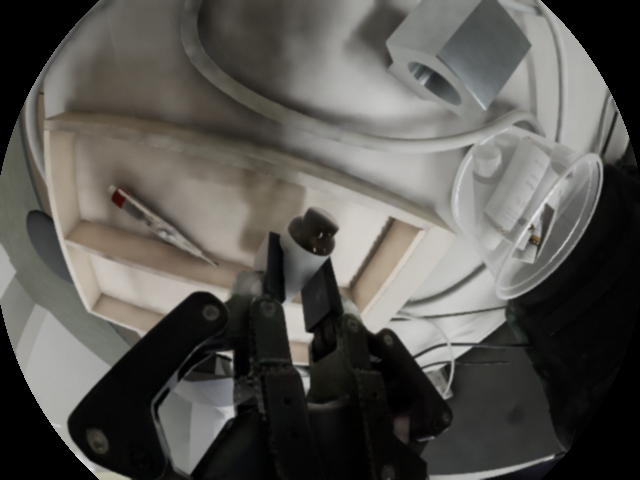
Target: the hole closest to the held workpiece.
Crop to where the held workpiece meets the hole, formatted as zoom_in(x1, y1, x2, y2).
zoom_in(250, 10, 620, 380)
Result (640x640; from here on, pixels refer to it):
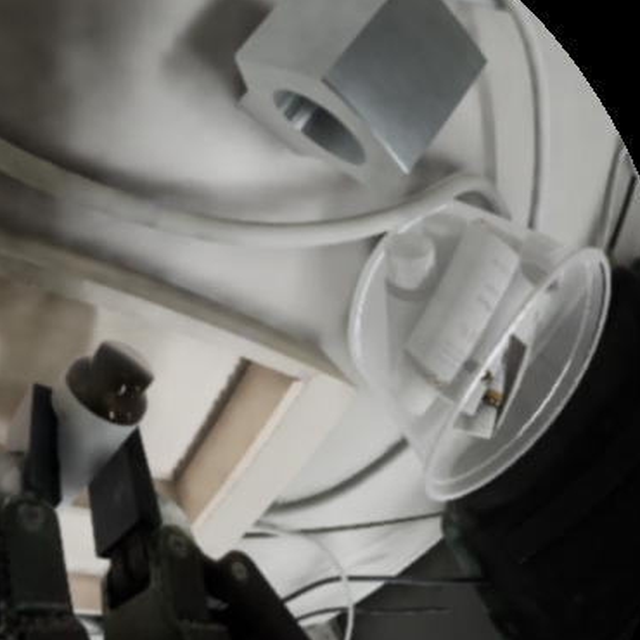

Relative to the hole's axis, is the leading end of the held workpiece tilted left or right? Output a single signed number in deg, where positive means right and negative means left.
-1

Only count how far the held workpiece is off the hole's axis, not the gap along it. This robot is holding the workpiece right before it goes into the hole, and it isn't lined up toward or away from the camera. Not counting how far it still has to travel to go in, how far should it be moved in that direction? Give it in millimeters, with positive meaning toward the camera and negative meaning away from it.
-5.9 mm

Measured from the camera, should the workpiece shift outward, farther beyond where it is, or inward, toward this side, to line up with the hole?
Outward

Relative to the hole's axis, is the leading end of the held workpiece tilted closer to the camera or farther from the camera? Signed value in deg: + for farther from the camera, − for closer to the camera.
1

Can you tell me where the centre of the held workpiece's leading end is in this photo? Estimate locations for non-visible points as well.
(128, 360)

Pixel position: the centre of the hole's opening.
(319, 127)

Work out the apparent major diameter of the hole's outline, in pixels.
116 px

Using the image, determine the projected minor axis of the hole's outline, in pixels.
33 px

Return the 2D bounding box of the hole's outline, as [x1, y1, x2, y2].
[272, 89, 366, 165]

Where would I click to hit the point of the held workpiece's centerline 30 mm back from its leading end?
(72, 438)

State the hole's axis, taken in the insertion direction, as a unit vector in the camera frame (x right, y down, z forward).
[0.53, -0.68, -0.51]

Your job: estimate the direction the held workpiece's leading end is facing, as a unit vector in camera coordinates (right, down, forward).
[0.52, -0.70, -0.49]

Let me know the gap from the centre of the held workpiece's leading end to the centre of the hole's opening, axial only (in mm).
73.3 mm

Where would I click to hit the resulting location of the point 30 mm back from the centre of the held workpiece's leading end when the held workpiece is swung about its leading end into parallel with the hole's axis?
(71, 436)

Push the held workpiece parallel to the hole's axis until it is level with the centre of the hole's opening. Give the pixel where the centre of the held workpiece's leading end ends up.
(317, 116)

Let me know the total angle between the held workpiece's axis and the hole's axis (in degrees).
2°

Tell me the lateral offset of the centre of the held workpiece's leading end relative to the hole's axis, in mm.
6.2 mm
